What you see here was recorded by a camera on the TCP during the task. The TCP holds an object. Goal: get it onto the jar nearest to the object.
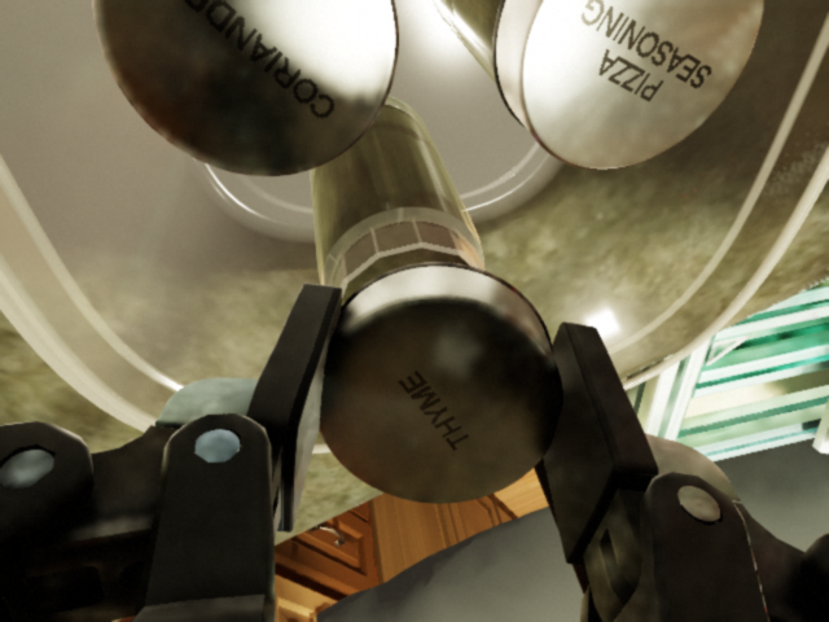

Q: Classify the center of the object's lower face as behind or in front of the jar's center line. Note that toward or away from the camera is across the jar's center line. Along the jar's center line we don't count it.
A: In front

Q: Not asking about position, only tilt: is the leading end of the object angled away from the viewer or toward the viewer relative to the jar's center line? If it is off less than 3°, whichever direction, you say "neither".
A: Away

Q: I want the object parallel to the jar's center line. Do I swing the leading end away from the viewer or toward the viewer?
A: Toward

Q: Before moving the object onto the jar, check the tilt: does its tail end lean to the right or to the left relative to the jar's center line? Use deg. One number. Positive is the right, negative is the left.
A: -9

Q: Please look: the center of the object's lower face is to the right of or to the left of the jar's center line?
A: Right

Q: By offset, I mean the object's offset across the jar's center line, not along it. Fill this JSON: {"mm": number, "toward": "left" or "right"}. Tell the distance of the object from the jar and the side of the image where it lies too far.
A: {"mm": 1.7, "toward": "right"}

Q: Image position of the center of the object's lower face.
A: (437, 368)

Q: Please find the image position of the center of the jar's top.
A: (412, 310)

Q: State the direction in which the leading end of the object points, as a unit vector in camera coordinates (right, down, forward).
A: [0.05, -0.42, 0.91]

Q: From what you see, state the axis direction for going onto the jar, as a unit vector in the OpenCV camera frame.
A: [-0.18, -0.65, 0.73]

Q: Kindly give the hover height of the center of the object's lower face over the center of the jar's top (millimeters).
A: 22.5 mm

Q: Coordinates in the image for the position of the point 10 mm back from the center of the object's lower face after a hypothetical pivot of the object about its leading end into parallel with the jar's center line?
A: (449, 408)

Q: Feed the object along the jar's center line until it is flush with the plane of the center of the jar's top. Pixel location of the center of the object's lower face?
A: (416, 295)
